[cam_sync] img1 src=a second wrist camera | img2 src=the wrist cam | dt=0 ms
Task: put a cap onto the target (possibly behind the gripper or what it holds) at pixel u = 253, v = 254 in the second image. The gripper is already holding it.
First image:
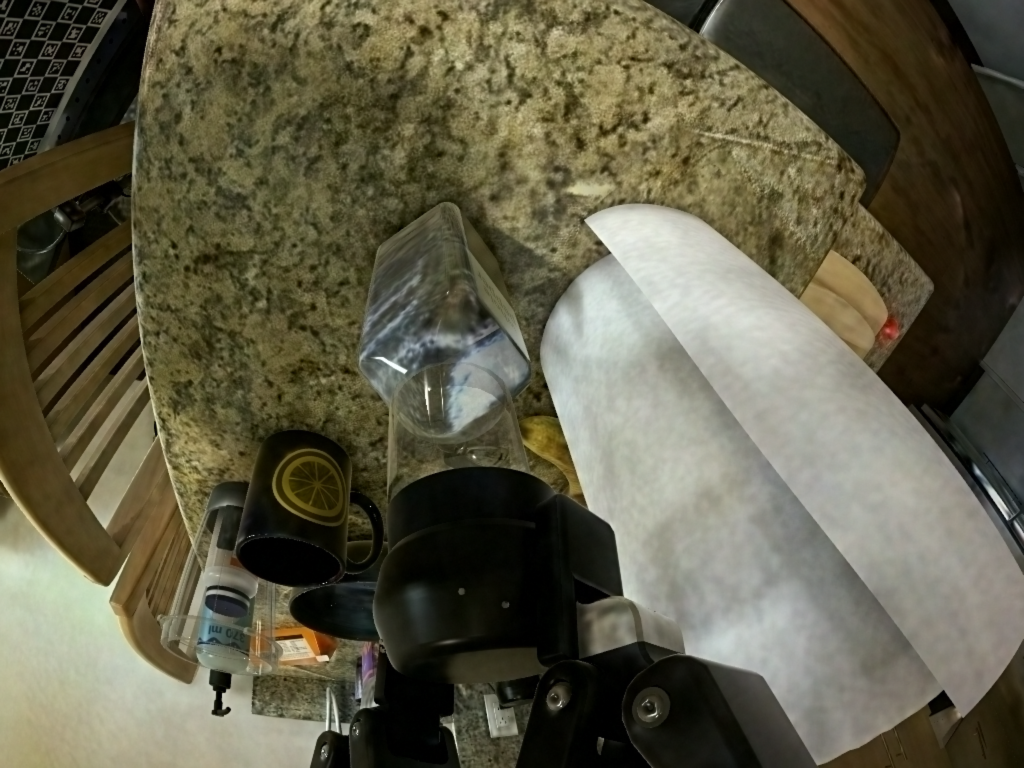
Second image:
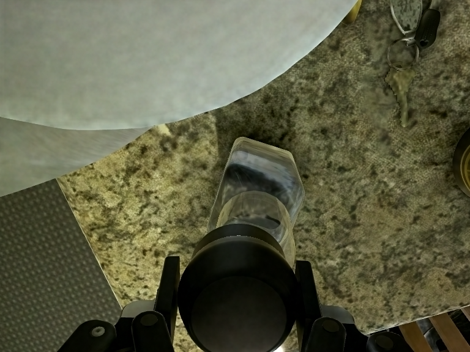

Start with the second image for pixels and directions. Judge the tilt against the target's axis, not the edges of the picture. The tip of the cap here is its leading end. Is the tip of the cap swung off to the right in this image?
No.
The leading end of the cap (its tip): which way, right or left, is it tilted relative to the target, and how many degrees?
Left, 3°
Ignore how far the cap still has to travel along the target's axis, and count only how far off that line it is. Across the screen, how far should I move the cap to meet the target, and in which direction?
6.9 mm to the right
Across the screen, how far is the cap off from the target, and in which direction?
6.9 mm to the left
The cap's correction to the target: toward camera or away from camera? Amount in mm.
Toward camera, 2.8 mm.
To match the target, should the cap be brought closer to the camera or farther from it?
Closer
